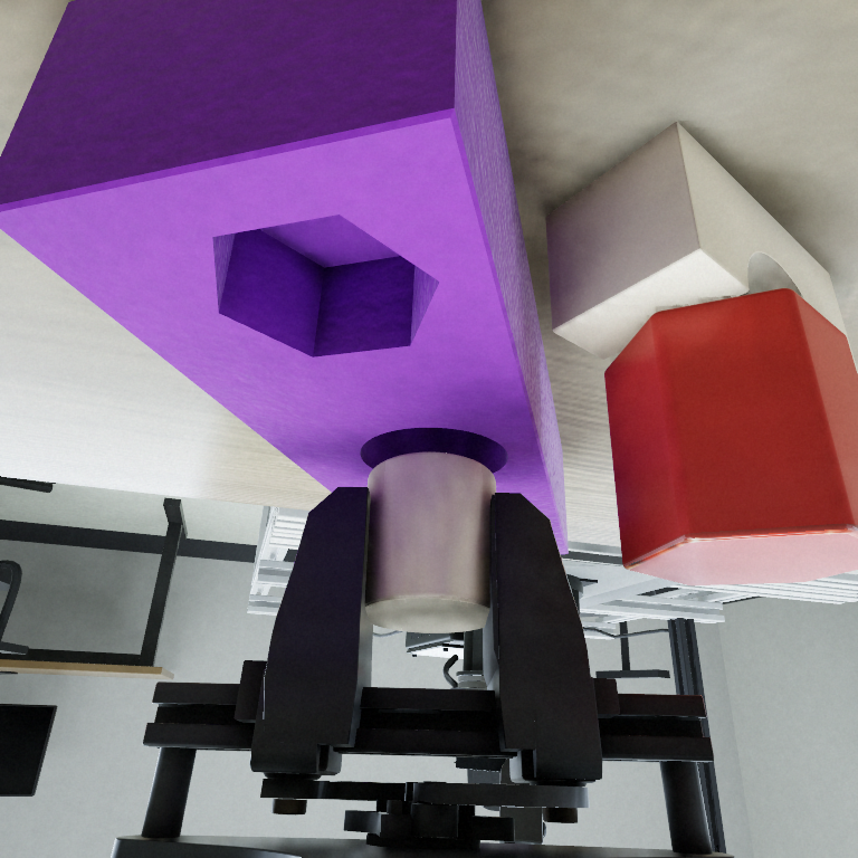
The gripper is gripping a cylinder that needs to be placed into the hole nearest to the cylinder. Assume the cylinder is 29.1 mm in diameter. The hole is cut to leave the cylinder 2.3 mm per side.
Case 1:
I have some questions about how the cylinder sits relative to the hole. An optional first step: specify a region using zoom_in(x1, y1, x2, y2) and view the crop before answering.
zoom_in(300, 410, 610, 720)
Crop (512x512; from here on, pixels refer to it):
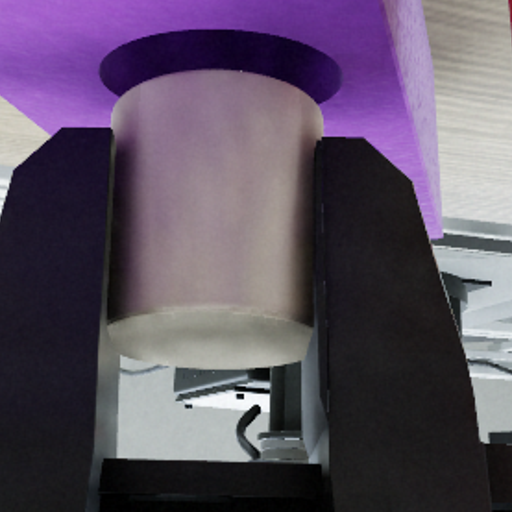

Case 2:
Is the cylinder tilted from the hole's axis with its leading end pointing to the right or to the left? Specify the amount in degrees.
left, 1°

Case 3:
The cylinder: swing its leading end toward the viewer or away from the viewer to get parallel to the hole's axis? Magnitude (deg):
toward, 7°

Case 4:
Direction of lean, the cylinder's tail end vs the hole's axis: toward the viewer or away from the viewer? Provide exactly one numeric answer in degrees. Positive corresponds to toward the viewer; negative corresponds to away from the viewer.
+7

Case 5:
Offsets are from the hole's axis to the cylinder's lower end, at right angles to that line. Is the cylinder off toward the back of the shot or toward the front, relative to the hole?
Toward the back

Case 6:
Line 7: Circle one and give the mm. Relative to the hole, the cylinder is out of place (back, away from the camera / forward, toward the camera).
Back, away from the camera, 1.9 mm
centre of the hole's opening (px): [220, 79]
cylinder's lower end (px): [217, 117]
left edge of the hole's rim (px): [99, 75]
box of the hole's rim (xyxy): [99, 28, 342, 120]
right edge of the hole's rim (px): [342, 83]
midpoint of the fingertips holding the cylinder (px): [216, 166]
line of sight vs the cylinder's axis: 64°
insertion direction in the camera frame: [0.03, -0.91, 0.41]
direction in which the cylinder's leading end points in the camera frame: [0.02, -0.86, 0.52]
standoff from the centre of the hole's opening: 4.9 mm
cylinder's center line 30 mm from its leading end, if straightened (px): [209, 343]
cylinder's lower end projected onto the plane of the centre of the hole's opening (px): [218, 84]
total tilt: 7°
